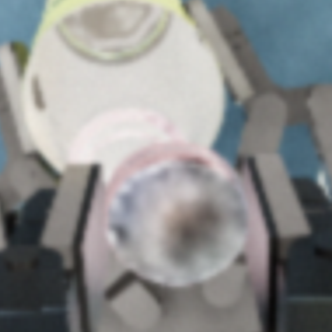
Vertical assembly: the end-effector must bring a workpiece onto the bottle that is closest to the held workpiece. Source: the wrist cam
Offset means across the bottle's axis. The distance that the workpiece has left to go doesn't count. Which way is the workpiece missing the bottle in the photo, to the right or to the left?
It's missing it to the right.

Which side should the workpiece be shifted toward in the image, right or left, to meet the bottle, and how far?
Left, 8.9 mm

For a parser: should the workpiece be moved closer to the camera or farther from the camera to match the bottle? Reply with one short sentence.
It should be moved farther from the camera.

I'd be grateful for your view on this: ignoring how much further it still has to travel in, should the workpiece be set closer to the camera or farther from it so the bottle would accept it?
farther

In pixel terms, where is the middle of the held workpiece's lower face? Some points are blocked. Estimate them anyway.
(174,206)

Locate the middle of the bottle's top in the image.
(132,180)

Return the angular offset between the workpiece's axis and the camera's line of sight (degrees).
25

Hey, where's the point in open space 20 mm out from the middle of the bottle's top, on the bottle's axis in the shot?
(130,214)

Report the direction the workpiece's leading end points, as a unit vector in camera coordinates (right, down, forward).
[0.03, -0.20, 0.98]

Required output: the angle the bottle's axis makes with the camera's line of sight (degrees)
22

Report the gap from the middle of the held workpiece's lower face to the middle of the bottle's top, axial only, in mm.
30.1

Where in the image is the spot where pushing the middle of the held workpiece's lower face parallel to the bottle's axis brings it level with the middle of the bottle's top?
(170,154)

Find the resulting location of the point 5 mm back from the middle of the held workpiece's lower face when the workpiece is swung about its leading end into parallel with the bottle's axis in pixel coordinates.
(175,216)
